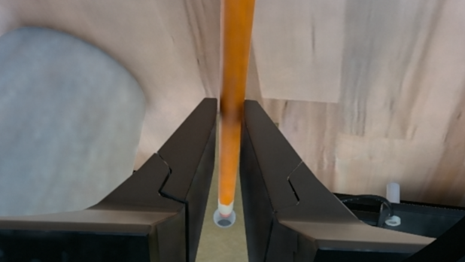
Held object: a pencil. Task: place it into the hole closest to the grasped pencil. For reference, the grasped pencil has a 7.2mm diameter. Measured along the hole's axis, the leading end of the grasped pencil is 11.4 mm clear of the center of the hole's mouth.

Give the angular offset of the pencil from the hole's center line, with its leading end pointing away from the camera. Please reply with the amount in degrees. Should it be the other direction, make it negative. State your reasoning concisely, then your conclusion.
Leading end at x=225, y=211
50 mm back along its center line: x=227, y=171
If it were straight, that would be at x=227, y=162
The difference has a component of 8.7 px toward the camera
At about 2.21 px/mm, that's 8.7 / 2.21 = 3.9 mm
Its rear end leans asin(3.9 / 50) = 4° that way, so its leading end points away from the camera
So: 4
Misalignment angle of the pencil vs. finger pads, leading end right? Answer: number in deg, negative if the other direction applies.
2
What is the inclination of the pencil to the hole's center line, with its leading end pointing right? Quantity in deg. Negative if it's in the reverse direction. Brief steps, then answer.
Leading end at x=225, y=211
50 mm back along its center line: x=227, y=171
If it were straight, that would be at x=227, y=162
The difference has a component of 0.5 px right
At about 2.51 px/mm, that's 0.5 / 2.51 = 0.2 mm
Its rear end leans asin(0.2 / 50) = 0° that way
So: 0
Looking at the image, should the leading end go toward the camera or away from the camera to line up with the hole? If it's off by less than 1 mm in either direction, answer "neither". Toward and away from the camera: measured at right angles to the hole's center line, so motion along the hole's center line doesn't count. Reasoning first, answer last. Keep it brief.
Leading end at x=225, y=211, hole at x=224, y=216
Gap along the axis ≈ 11.4 mm
Pushed straight in, it lands at x=224, y=220
Its miss has a component of 3.1 px toward the camera
Scale that way ≈ 1.8 px/mm
Offset = 3.1 / 1.8 = 1.7 mm
So: away
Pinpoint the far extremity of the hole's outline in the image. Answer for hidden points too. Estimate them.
x=224, y=207
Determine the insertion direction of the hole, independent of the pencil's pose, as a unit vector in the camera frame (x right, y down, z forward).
[-0.07, 0.54, 0.84]
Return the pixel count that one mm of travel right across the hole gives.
1.9
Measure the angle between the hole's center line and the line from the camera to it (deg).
22 degrees
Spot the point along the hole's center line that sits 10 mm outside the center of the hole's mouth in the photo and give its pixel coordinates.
x=224, y=209
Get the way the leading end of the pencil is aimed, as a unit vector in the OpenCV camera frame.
[-0.07, 0.47, 0.88]
